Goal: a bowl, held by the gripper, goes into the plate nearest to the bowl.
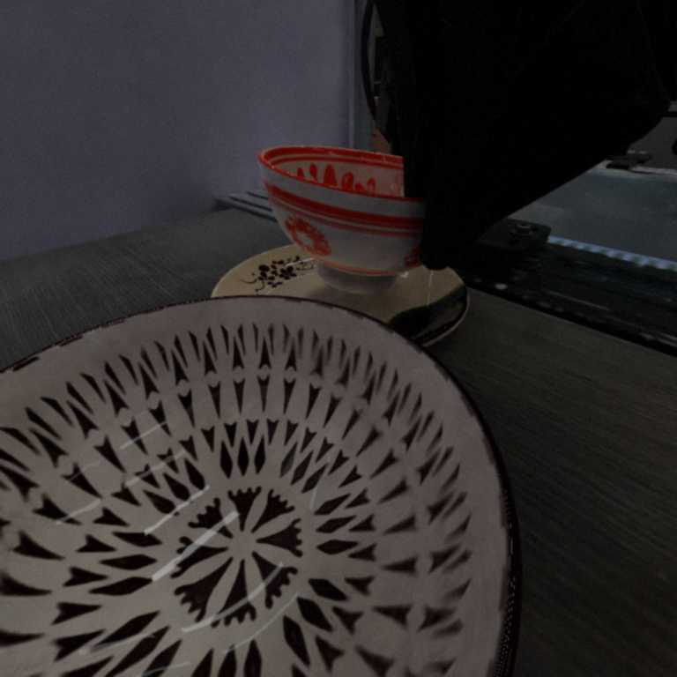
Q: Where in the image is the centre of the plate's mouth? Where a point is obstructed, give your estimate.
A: [338, 282]

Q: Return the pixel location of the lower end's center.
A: [356, 275]

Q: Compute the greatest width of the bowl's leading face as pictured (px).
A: 80 px

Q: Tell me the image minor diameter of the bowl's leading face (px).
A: 35 px

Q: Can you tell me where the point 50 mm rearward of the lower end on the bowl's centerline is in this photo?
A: [371, 188]

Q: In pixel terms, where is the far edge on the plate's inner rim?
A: [340, 241]

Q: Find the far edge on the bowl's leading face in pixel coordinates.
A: [355, 259]

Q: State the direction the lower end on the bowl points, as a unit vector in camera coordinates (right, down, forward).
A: [-0.12, 0.80, 0.59]

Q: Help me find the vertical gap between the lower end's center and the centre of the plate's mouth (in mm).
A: 4 mm

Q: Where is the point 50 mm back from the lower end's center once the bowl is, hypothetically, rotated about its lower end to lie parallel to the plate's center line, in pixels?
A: [357, 187]

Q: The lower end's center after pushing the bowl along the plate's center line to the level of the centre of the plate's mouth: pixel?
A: [356, 281]

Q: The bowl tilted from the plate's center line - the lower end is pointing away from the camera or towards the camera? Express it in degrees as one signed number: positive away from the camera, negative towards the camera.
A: 0.5

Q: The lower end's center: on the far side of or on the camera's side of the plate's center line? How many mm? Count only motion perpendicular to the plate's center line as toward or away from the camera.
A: Far side, 1 mm

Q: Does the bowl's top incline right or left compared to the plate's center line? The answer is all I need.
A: Right

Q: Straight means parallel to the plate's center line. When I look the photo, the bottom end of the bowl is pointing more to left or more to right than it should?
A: left

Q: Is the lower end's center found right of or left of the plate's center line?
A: Right

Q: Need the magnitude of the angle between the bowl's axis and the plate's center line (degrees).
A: 8.1°
